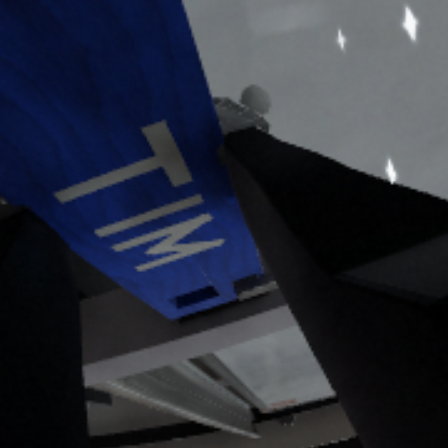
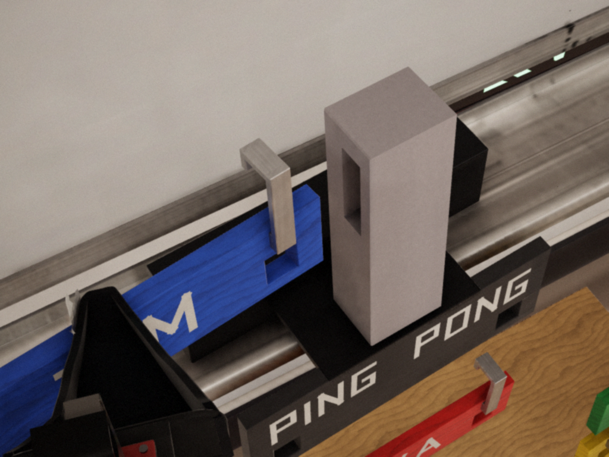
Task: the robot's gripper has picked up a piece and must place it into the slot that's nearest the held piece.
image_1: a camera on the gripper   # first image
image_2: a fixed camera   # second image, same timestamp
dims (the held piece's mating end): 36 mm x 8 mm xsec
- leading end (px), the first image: (215, 294)
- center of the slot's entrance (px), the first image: (216, 297)
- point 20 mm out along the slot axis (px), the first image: (204, 281)
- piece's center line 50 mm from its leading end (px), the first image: (181, 248)
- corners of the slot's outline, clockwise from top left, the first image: (166, 299), (259, 268), (268, 295), (172, 325)
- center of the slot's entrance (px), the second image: (351, 193)
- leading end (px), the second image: (315, 223)
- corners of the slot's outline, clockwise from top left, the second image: (341, 147), (360, 167), (361, 236), (344, 216)
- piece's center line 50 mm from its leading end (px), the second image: (198, 295)
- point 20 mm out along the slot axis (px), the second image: (305, 217)
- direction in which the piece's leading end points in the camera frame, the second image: [0.80, -0.49, 0.35]
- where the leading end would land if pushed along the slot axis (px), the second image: (360, 199)
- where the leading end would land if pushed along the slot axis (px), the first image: (225, 309)
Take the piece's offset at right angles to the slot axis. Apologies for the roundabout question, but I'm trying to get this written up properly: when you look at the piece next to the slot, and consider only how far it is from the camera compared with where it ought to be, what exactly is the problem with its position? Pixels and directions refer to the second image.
It's too close to the camera
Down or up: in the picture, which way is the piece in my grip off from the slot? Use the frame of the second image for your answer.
down
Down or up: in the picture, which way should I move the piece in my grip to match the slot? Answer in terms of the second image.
up
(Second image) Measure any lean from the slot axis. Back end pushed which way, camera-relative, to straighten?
Away from the camera.
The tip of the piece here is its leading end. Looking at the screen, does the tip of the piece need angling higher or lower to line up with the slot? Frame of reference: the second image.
Lower
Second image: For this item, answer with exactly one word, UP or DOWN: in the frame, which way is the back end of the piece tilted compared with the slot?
DOWN
